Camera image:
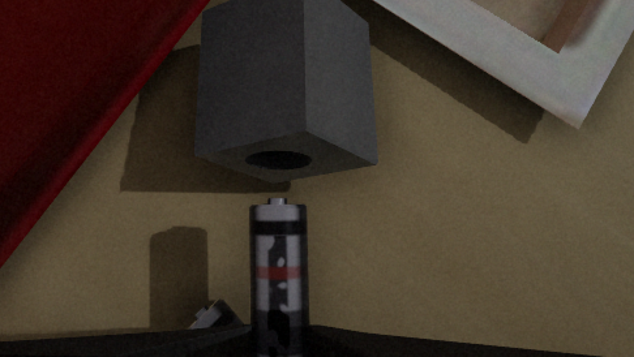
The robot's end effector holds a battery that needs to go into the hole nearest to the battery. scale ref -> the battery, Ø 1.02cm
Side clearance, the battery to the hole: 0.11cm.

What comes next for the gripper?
Tilt the battery's rear end 15 degrees toward the viewer, pivoting on its leading end. Shift the battery 3.4 mm away from the viewer. Then push it straight in.
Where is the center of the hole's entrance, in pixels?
[278, 160]
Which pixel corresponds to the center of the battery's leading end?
[277, 198]
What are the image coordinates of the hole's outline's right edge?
[312, 161]
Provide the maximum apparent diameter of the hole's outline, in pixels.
66
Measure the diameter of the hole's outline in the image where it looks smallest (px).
19
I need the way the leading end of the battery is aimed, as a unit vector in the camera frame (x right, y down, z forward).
[-0.01, -0.99, 0.16]
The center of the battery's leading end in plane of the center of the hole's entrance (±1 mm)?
no
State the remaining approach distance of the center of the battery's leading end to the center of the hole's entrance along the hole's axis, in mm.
7.9 mm
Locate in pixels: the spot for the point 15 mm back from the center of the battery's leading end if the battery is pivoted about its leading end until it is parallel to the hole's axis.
[277, 287]
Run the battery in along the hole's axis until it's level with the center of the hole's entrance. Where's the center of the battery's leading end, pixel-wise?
[277, 155]
